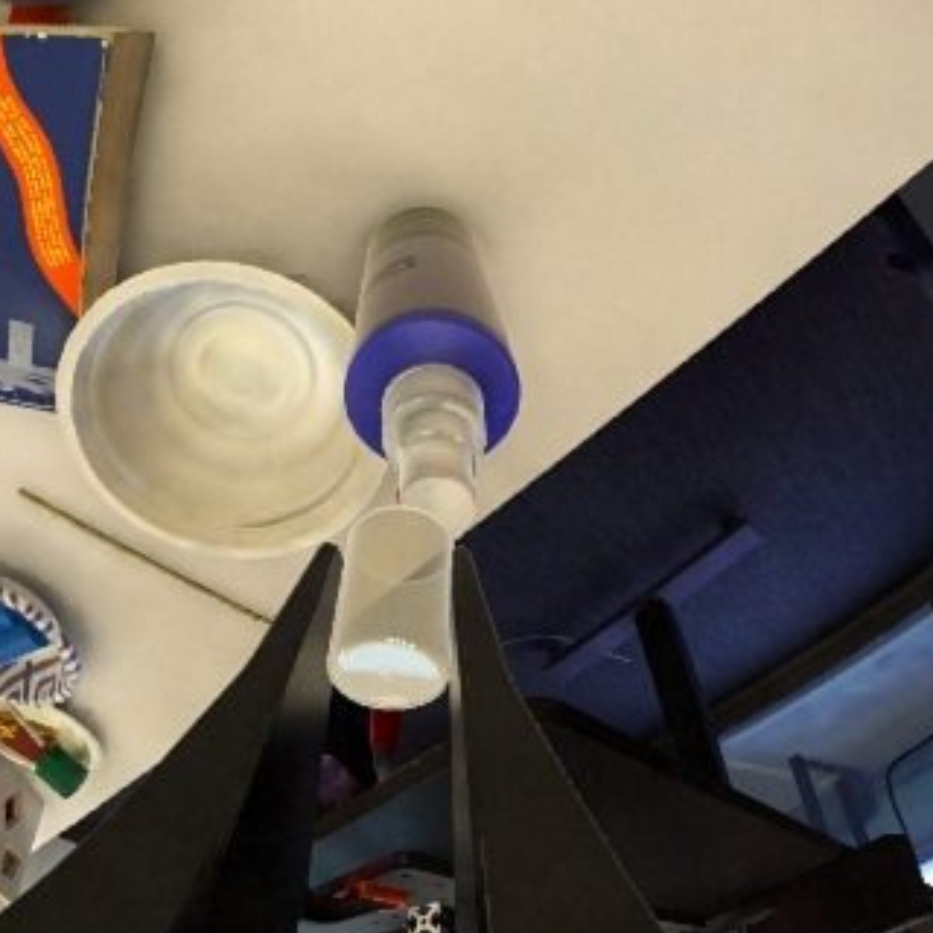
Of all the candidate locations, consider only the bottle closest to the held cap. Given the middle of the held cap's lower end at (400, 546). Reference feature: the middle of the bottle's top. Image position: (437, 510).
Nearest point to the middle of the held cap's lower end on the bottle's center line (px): (439, 547)
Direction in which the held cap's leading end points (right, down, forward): [0.07, -0.68, 0.73]
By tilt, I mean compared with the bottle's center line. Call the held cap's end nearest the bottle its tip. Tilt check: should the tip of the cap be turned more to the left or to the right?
left
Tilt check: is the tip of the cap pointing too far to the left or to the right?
right
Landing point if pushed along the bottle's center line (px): (400, 508)
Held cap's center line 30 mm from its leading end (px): (389, 660)
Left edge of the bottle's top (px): (398, 511)
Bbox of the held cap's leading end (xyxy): [347, 505, 453, 583]
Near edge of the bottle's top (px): (437, 478)
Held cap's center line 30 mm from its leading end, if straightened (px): (399, 659)
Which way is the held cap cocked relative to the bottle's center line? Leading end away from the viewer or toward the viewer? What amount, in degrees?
Toward, 1°
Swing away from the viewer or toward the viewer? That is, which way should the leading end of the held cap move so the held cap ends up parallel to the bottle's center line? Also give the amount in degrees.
Away, 1°
